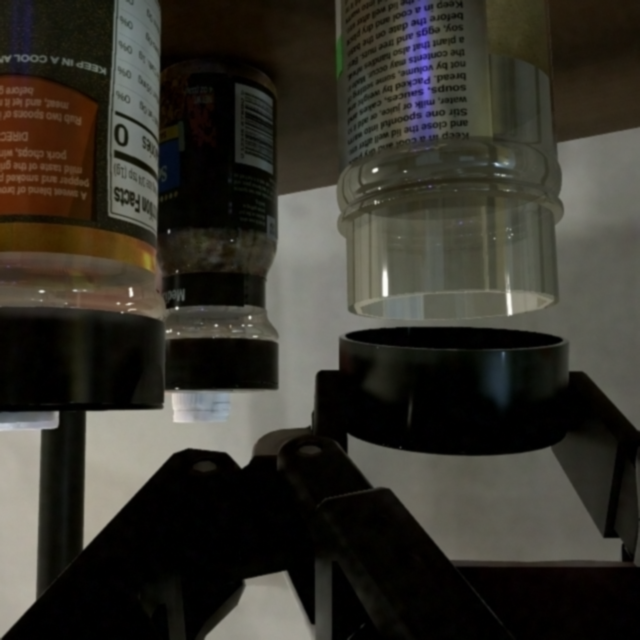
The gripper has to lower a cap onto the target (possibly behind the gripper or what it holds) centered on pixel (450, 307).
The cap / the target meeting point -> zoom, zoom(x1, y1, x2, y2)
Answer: zoom(260, 170, 640, 550)
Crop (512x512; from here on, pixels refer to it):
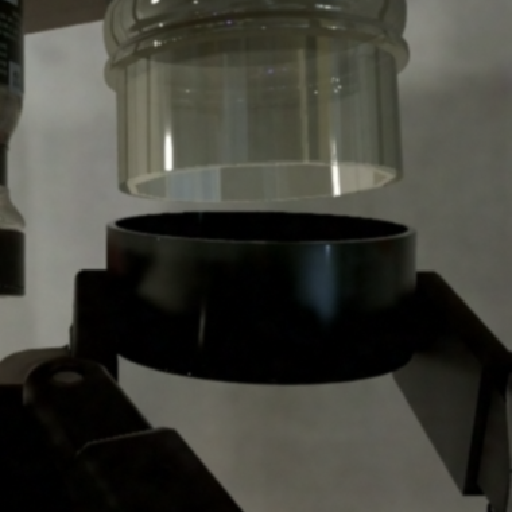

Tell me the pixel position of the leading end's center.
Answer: (256, 224)

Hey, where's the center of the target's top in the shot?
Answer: (256, 185)

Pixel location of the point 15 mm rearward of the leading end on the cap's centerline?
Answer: (255, 306)

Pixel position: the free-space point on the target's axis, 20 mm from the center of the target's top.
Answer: (261, 295)

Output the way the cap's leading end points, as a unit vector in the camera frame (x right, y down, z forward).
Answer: [0.00, -1.00, -0.08]

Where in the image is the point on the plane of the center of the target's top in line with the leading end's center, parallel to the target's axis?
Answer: (255, 184)

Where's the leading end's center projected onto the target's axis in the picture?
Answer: (258, 225)

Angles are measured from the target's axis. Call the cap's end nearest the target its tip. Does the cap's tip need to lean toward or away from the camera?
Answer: It needs to lean away from the camera.

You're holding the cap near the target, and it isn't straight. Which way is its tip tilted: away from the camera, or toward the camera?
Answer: toward

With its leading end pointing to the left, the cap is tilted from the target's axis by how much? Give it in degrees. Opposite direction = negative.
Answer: -3.1

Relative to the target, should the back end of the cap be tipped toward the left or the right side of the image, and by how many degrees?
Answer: Toward the right side, 3.1 degrees

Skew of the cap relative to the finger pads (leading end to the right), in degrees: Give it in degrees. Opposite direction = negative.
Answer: -0.2
